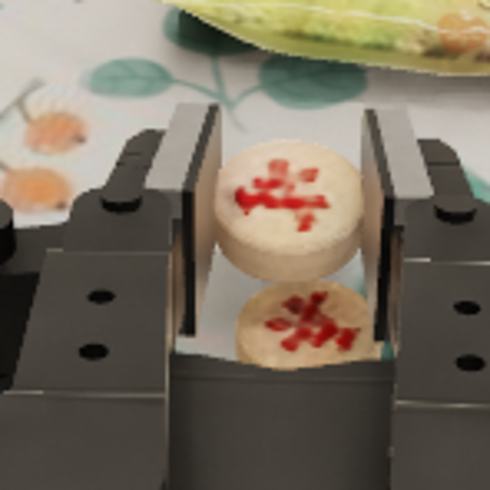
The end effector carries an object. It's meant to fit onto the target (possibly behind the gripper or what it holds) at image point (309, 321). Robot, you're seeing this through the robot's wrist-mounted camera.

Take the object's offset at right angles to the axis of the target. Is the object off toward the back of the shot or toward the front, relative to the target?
Toward the back

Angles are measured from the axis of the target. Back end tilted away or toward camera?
toward

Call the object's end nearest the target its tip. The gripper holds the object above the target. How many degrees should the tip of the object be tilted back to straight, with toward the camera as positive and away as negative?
+10°

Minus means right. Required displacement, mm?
-4.2 mm
